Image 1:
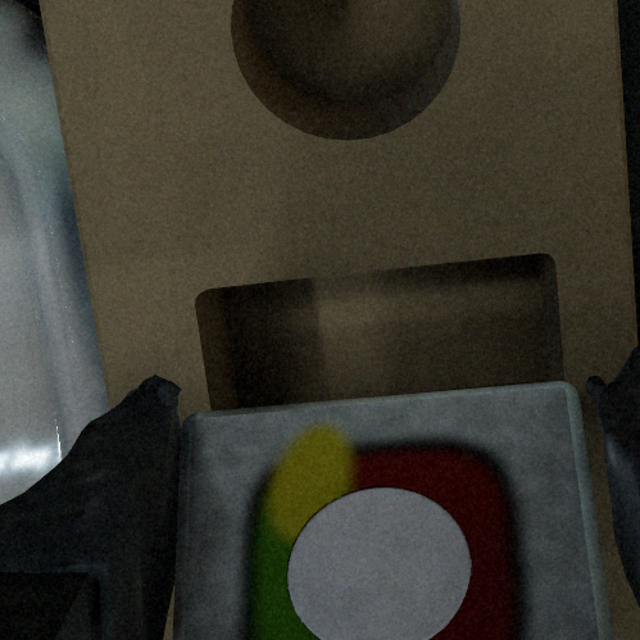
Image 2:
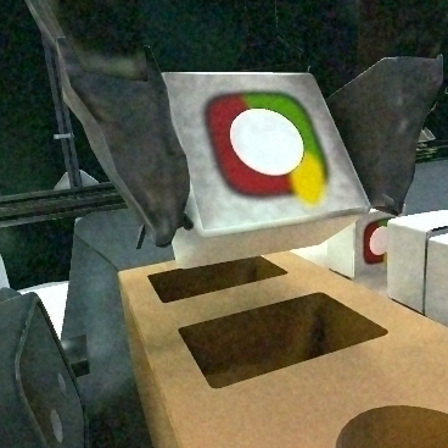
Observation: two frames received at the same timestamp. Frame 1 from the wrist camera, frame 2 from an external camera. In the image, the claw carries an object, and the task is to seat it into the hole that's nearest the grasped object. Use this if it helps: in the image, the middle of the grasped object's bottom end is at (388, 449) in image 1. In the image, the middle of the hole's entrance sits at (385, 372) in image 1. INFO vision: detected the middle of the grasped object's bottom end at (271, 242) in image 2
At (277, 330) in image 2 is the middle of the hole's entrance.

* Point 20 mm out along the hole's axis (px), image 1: (386, 447)
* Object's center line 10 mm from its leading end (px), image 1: (391, 539)
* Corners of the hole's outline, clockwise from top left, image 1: (192, 289), (554, 251), (570, 451), (222, 487)
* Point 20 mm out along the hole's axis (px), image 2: (272, 245)
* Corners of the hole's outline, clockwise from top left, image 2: (176, 328), (320, 291), (392, 333), (212, 390)
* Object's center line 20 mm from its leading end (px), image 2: (245, 160)
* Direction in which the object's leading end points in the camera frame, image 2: [0.23, 0.91, -0.34]
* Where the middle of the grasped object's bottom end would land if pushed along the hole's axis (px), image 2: (277, 331)
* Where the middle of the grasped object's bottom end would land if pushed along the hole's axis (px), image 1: (386, 371)
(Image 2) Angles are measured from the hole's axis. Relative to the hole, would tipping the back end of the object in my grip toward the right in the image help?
Yes
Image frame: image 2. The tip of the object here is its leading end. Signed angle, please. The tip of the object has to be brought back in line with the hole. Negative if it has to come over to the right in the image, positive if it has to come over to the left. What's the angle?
14°
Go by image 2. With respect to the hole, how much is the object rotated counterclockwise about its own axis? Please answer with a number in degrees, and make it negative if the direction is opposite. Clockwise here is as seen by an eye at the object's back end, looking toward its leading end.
0
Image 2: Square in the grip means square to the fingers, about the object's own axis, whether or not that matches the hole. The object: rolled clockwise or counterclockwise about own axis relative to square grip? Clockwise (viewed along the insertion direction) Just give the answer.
Counterclockwise
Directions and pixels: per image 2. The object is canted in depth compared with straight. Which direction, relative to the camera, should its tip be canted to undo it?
Away from the camera
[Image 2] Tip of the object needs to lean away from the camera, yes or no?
Yes
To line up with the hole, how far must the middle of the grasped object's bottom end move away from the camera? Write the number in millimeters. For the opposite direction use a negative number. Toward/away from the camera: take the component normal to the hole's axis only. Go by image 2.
0
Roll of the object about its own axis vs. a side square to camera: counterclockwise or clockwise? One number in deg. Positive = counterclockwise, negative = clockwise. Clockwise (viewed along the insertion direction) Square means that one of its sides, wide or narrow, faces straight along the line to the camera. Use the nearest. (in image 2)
+28
